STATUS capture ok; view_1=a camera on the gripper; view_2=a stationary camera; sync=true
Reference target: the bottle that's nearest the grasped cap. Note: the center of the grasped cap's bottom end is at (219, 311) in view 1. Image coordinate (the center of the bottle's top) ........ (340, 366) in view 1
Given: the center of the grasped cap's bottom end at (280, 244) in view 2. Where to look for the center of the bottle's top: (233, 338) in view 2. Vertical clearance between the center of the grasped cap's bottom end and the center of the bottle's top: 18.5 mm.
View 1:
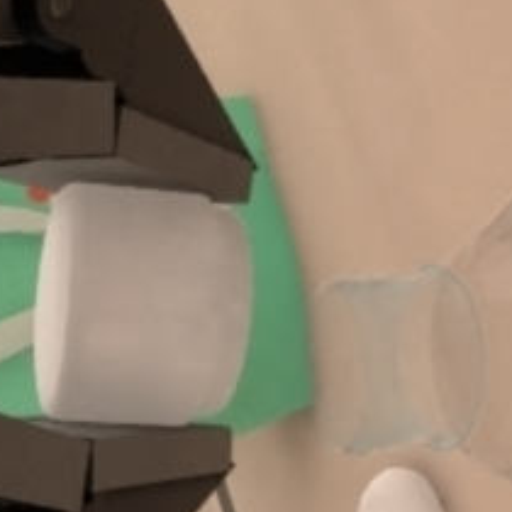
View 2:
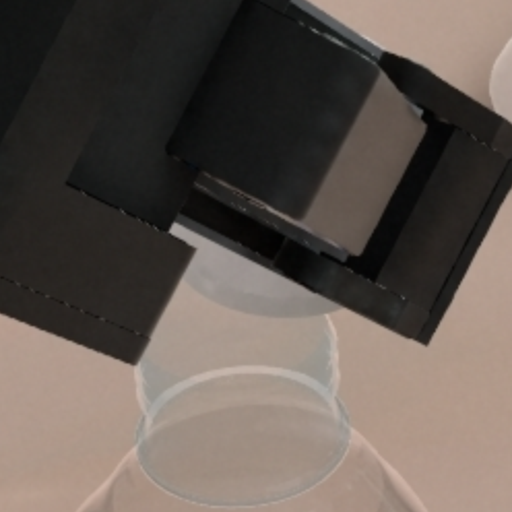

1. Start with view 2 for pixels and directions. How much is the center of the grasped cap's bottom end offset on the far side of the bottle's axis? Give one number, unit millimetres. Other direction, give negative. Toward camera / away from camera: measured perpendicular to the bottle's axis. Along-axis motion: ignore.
-6.3
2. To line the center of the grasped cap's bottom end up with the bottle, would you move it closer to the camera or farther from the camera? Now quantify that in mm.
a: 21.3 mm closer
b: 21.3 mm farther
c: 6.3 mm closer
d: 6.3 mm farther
d
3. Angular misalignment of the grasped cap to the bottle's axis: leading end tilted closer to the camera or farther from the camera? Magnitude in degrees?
farther, 5°
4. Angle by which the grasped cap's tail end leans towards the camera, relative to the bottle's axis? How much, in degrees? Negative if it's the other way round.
5
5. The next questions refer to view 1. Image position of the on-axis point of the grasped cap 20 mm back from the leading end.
(82, 301)
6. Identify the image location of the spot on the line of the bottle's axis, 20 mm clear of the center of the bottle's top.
(213, 379)
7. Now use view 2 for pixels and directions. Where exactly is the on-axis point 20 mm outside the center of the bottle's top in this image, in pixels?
(222, 211)
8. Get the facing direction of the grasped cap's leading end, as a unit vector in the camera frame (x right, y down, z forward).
[-0.08, 0.78, 0.63]
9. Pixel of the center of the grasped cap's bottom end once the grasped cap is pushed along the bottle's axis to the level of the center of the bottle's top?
(289, 362)
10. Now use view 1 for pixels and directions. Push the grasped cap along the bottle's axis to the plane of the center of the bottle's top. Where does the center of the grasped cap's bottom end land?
(337, 303)
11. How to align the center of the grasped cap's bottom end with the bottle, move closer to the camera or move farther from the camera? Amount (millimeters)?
farther, 0.6 mm
